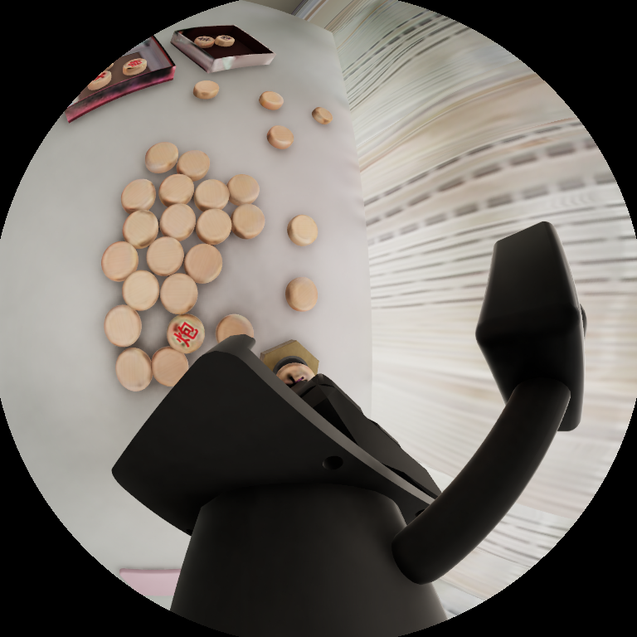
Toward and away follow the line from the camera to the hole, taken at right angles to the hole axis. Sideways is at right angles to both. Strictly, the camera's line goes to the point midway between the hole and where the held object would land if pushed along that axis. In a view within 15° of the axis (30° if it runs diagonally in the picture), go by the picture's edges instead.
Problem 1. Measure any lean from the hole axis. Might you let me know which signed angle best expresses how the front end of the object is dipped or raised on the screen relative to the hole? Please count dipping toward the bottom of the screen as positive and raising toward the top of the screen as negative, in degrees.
-7°

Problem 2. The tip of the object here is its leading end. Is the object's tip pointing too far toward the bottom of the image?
No

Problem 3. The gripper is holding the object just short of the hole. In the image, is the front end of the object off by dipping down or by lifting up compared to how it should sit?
up

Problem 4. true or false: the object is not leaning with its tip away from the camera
false

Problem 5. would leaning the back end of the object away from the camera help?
yes

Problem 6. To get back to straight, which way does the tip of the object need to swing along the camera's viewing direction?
Toward the camera

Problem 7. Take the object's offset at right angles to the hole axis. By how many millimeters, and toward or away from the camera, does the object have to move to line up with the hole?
6.8 mm away from the camera.

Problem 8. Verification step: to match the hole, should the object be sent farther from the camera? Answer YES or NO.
YES

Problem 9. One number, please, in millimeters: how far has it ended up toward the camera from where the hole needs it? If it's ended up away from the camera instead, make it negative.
+6.8 mm
